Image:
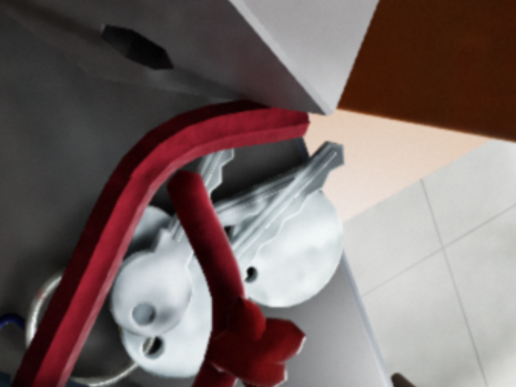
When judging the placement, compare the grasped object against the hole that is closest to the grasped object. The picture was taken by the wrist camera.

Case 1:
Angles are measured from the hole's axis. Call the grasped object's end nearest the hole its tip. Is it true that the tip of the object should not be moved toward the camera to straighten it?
Yes
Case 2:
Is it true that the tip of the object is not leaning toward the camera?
No
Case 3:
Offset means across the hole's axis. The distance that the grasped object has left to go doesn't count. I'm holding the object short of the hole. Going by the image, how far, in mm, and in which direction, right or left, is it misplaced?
6.6 mm, right
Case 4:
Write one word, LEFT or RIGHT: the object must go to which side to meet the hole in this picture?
LEFT
